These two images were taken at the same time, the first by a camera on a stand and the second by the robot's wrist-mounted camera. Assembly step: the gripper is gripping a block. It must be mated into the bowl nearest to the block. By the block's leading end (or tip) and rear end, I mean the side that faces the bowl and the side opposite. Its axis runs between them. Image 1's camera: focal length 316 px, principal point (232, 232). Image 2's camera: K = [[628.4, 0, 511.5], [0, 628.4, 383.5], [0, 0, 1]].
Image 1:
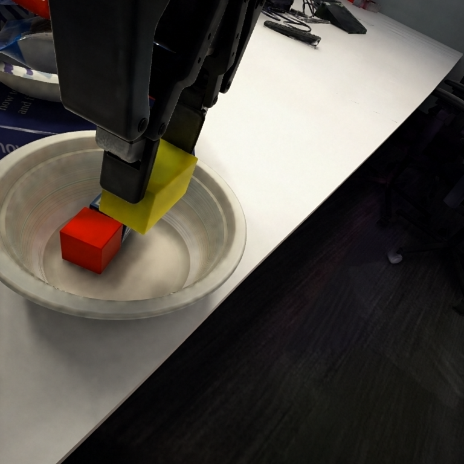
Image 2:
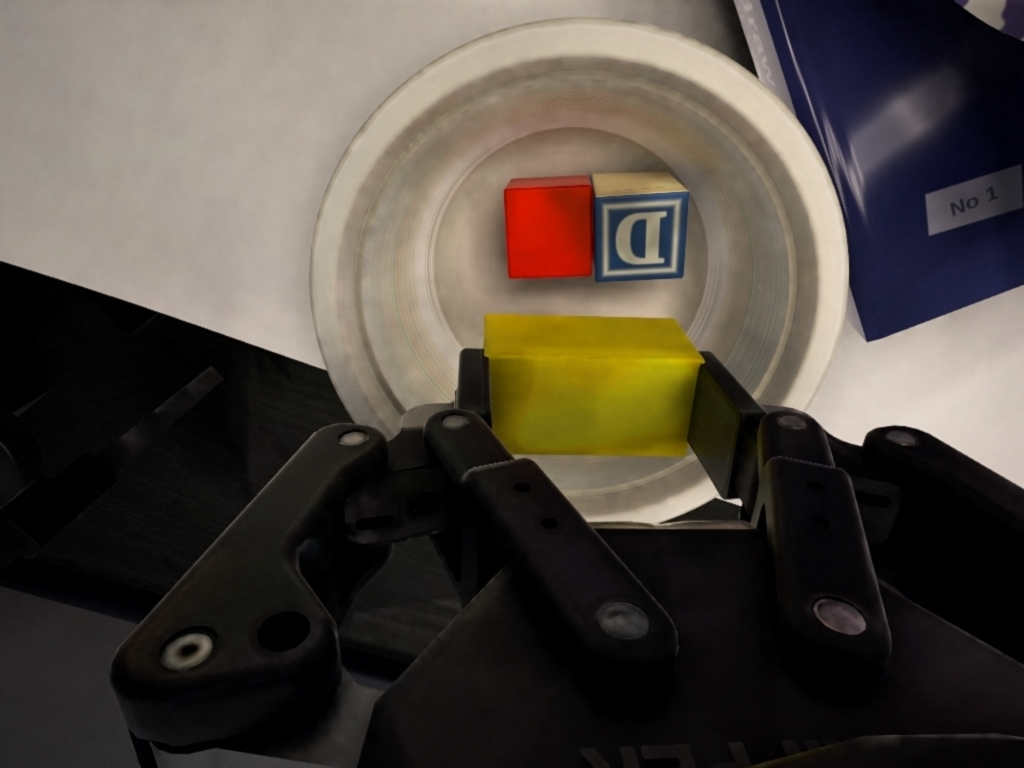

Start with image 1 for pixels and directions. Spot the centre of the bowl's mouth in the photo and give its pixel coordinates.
(128, 202)

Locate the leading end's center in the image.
(146, 201)

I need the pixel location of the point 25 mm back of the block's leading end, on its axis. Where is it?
(156, 167)

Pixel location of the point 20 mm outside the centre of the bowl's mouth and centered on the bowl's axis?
(131, 177)

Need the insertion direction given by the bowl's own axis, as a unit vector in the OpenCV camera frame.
[-0.31, 0.66, 0.68]

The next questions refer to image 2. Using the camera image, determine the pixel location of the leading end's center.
(576, 360)

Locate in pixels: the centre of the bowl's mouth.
(568, 320)

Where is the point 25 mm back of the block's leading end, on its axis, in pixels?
(588, 401)

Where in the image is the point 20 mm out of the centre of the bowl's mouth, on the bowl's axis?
(569, 344)

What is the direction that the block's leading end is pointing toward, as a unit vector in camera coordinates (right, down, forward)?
[-0.03, -0.46, 0.89]

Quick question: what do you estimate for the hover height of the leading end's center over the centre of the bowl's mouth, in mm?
5 mm

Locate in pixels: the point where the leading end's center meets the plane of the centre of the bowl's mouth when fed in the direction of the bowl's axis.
(575, 354)

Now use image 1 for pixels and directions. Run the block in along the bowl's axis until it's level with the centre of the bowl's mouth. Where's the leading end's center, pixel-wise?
(145, 207)

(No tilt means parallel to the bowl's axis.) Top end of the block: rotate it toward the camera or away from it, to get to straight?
Toward

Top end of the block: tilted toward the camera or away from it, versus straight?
Away

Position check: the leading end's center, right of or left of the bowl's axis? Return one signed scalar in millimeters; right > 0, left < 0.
11

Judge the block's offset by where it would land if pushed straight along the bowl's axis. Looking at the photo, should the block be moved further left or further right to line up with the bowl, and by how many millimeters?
Further left, 11 mm

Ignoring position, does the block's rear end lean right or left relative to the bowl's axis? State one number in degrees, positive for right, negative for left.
5.1

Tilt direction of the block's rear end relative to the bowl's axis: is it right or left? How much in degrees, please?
right, 5.1°

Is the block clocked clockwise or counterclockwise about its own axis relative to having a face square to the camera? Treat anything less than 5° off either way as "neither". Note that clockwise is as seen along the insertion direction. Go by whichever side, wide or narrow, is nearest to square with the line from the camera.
clockwise

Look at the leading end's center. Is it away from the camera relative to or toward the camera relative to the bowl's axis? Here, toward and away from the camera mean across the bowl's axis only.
toward

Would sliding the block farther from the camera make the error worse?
No

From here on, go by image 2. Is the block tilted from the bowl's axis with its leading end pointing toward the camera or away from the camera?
toward

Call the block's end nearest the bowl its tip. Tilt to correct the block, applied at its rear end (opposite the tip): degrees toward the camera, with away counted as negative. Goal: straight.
3.4°

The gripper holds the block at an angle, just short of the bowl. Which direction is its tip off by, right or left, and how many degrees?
Left, 5.6 degrees

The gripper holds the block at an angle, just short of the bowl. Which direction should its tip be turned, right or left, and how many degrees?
Right, 5.6 degrees
